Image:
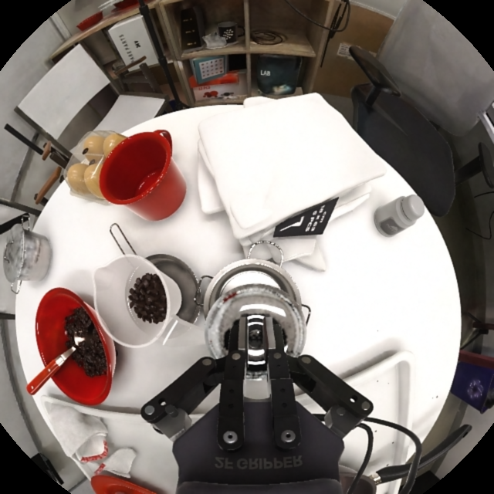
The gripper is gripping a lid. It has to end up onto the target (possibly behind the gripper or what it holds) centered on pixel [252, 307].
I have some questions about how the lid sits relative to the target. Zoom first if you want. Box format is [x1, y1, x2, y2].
[120, 210, 360, 450]
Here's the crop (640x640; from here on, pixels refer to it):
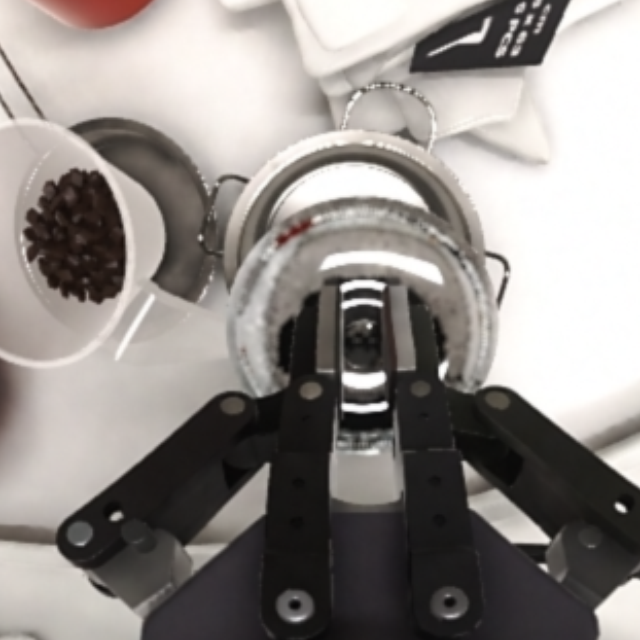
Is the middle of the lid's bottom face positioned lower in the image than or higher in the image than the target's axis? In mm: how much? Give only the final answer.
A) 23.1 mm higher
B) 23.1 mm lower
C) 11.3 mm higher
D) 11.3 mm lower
B
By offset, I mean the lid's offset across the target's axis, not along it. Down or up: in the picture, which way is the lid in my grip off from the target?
down
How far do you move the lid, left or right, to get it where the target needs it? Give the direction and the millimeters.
2.8 mm left
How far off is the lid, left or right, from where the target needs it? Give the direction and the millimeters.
2.8 mm right
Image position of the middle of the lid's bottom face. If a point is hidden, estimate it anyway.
(362,332)
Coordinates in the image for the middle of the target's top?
(354,261)
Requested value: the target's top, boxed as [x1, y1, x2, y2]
[222, 129, 485, 386]
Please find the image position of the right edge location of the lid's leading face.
(498,326)
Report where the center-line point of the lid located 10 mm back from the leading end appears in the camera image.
(363,339)
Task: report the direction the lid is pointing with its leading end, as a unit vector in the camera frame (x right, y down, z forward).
[0.02, 0.18, 0.98]
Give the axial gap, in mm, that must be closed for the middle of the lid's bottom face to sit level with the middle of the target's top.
Hard to tell from nearly end-on: about 7 to 28 mm. A look from the side would settle it.
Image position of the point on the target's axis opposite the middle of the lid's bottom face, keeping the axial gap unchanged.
(354,266)
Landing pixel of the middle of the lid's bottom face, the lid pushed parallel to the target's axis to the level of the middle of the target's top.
(362,322)
